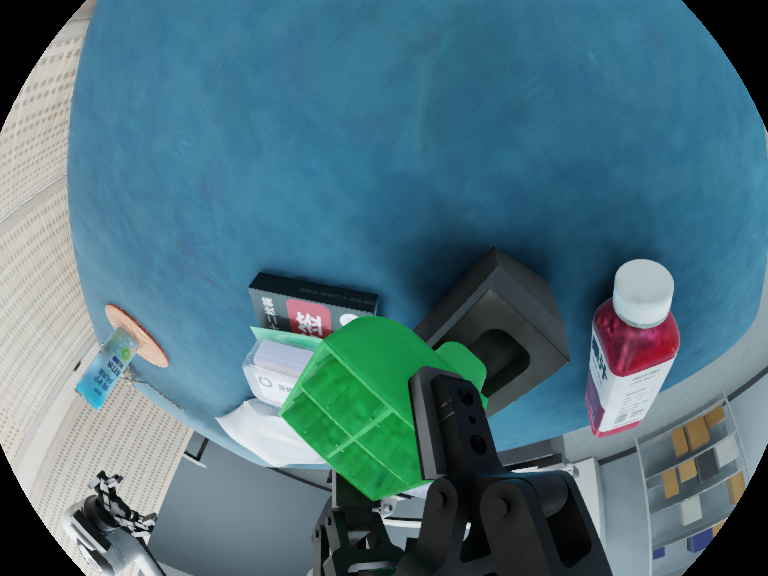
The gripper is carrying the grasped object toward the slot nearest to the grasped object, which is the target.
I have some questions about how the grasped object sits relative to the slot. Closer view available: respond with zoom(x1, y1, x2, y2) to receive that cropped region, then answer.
zoom(320, 280, 590, 550)
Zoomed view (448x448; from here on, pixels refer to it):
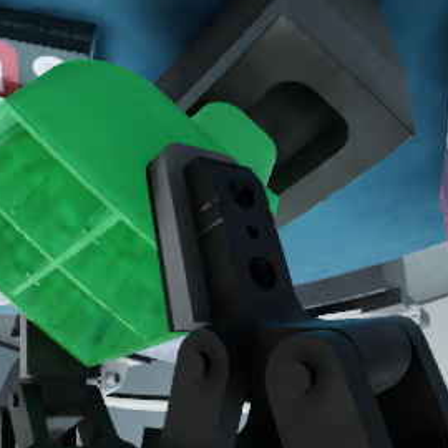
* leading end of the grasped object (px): (192, 174)
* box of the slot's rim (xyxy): [178, 80, 348, 219]
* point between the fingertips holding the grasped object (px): (113, 228)
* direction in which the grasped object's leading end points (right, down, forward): [0.48, -0.29, 0.83]
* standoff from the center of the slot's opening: 4.7 mm
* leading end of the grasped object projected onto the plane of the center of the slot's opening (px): (197, 166)
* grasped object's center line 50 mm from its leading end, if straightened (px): (124, 292)
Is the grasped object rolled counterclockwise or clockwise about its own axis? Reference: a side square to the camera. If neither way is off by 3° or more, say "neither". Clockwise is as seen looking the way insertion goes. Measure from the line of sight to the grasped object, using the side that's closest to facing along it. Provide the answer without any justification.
clockwise
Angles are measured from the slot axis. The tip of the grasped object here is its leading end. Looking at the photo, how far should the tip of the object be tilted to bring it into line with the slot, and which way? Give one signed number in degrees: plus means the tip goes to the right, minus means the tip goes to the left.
-2°
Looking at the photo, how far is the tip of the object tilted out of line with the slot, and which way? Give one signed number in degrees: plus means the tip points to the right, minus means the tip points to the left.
2°
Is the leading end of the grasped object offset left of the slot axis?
yes
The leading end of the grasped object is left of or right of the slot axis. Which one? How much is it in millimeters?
left, 16.9 mm
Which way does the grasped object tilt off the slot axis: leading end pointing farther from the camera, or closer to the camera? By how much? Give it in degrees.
farther, 3°
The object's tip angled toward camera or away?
away
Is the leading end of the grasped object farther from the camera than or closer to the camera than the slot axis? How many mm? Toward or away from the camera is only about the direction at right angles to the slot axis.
farther, 12.3 mm
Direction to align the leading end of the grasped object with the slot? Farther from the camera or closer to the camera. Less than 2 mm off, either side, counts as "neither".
closer
